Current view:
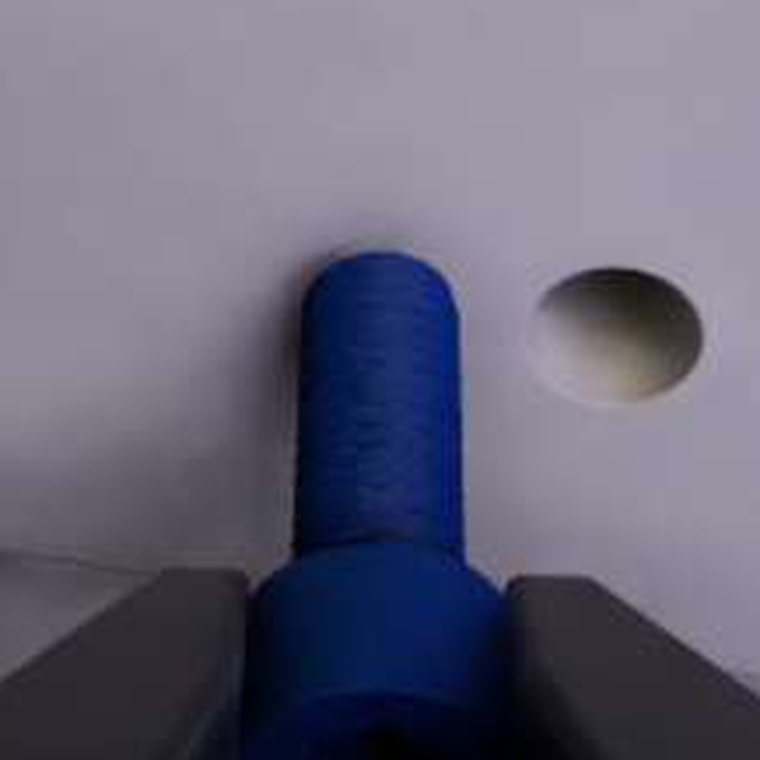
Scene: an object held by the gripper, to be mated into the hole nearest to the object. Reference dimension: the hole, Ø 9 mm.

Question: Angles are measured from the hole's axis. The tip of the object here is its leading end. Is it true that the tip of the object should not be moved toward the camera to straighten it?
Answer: Yes
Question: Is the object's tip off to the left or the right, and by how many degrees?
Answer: The left, 4°
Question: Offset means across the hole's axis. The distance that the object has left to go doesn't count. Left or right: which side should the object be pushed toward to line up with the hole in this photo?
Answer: right
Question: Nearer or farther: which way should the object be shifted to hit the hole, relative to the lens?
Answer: Farther
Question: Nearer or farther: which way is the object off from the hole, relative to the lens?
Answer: Nearer
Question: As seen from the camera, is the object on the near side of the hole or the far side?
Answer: near
